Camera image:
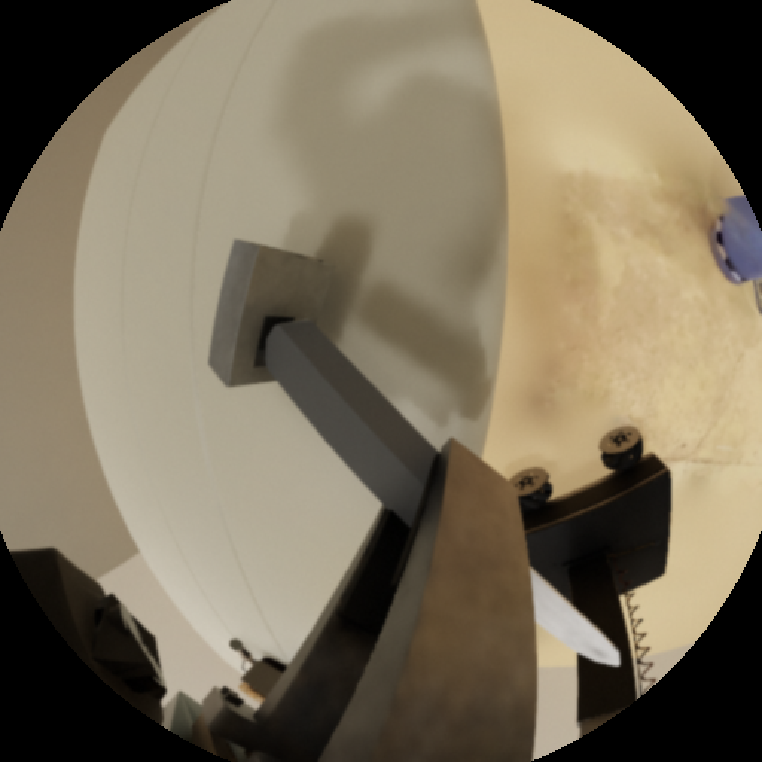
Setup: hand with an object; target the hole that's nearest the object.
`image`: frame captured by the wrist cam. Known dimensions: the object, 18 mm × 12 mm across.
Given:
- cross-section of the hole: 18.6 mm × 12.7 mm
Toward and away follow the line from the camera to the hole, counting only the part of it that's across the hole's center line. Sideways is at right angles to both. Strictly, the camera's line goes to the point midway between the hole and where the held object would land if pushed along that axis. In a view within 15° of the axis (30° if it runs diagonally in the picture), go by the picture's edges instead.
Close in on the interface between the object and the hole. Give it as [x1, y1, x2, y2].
[220, 250, 500, 530]
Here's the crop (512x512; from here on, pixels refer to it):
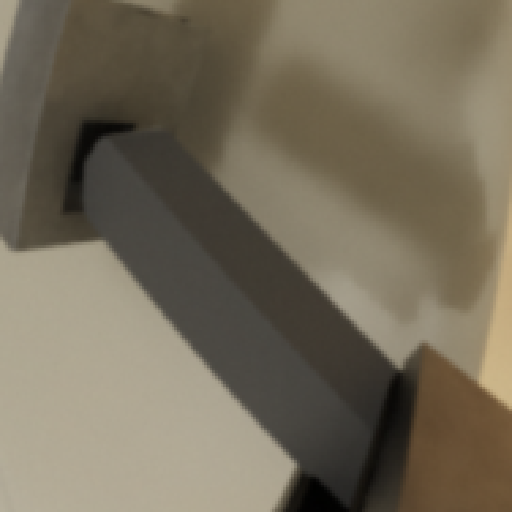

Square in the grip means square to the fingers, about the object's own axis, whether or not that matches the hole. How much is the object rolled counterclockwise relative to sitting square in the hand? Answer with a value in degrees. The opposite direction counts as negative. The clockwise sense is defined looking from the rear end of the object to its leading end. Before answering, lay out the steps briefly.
Across its leading end, its midline runs from [84, 164] to [138, 152]
Square in the fingers, that would run from [85, 159] to [136, 157]
So it's rolled about 11° counterclockwise
=> 11

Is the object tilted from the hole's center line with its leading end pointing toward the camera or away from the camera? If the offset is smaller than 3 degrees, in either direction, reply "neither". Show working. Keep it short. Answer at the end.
If it were straight, the object would be seen about 42° from end-on
It's seen about 52° from end-on
Its rear end leans 52 - 42 = 10° away from the camera, so its leading end points toward the camera
=> toward

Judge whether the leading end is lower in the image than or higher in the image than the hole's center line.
higher

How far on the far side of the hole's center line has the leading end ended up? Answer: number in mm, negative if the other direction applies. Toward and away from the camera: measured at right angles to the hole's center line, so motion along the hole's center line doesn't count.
-2.5

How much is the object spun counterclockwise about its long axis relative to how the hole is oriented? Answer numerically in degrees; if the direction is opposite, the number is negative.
11

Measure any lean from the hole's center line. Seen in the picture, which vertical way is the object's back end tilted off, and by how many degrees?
Down, 11°

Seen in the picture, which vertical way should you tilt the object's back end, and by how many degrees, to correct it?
Up, 11°

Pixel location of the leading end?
[112, 158]

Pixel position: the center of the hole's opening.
[98, 168]

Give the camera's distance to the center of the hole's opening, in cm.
10.0 cm

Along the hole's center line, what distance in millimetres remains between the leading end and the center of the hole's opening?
4.4 mm

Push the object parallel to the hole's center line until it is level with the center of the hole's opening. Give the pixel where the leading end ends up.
[99, 149]

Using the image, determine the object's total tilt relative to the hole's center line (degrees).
15

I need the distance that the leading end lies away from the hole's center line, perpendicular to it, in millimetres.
3.8
